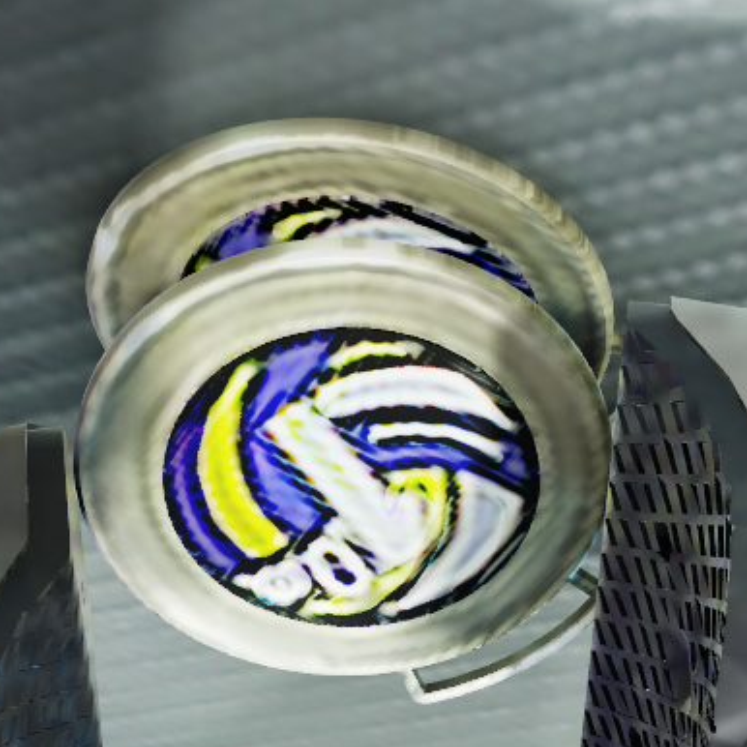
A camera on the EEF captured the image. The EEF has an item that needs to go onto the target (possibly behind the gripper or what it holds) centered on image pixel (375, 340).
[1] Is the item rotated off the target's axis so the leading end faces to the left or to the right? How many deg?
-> left, 4°

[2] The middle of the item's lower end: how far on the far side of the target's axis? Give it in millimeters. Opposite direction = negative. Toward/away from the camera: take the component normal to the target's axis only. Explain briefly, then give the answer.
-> Leading end at (363, 485), target at (375, 340)
Gap along the axis ≈ 9.6 mm
Pushed straight on, it lands at (376, 385)
Its miss has a component of 44.2 px further from the camera
Scale that way ≈ 8.31 px/mm
Offset = 44.2 / 8.31 = 5.3 mm
Answer: 5.3

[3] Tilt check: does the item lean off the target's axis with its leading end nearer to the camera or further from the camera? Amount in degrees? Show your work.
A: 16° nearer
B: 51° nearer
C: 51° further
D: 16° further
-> If it were straight, the item would be seen about 54° from end-on
It's seen about 38° from end-on
Its rear end leans 54 - 38 = 16° nearer to the camera, so its leading end points further from the camera
Answer: D

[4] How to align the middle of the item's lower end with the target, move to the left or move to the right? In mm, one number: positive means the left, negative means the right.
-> 0.5
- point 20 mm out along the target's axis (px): (345, 562)
